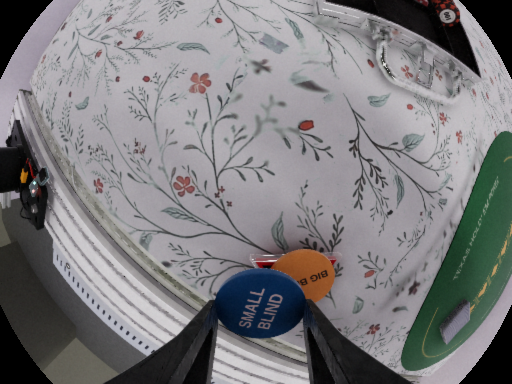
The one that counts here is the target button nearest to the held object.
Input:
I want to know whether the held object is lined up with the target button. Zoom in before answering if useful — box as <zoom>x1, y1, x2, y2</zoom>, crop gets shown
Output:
<zoom>130, 124, 390, 384</zoom>
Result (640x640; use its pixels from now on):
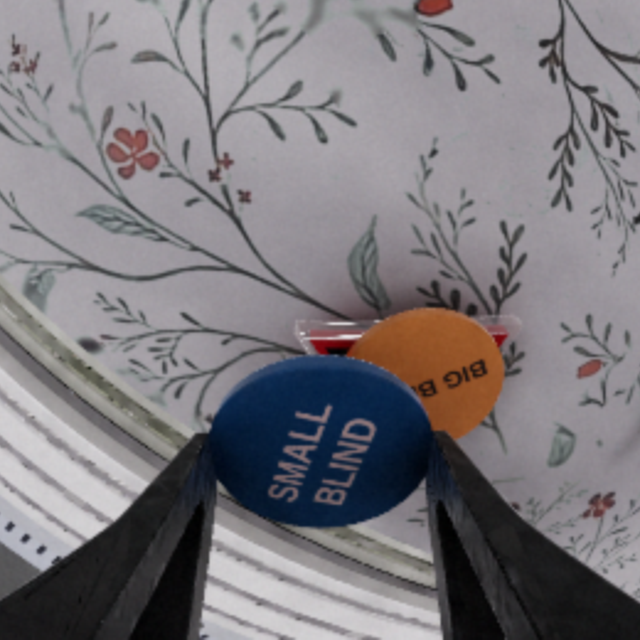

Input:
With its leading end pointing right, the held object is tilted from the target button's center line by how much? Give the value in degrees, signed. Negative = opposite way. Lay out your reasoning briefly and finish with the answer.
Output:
Leading end at [321, 444]
10 mm back along its center line: [321, 473]
If it were straight, that would be at [319, 474]
The difference has a component of 1.2 px right
At about 4.83 px/mm, that's 1.2 / 4.83 = 0.2 mm
Its rear end leans asin(0.2 / 10) = 1° that way, so its leading end points left
Final answer: -1

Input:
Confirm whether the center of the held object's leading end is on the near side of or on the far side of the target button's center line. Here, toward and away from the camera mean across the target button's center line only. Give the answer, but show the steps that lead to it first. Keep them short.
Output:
Leading end at [321, 444], target button at [424, 390]
Gap along the axis ≈ 30.2 mm
Pushed straight on, it lands at [323, 374]
Its miss has a component of 31.1 px to the near side
Scale that way ≈ 2.84 px/mm
Offset = 31.1 / 2.84 = 11.0 mm
Final answer: near side

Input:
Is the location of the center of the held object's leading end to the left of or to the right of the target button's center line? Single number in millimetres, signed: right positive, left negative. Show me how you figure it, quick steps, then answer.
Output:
Leading end at [321, 444], target button at [424, 390]
Gap along the axis ≈ 30.2 mm
Pushed straight on, it lands at [323, 374]
Its miss has a component of 97.7 px left
Scale that way ≈ 3.56 px/mm
Offset = 97.7 / 3.56 = 27.4 mm
Final answer: -27.4

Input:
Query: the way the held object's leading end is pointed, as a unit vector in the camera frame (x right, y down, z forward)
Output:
[0.02, -0.12, 0.99]

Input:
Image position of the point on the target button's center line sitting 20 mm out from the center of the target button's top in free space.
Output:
[437, 433]

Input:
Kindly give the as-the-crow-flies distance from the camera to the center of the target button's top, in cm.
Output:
14.2 cm
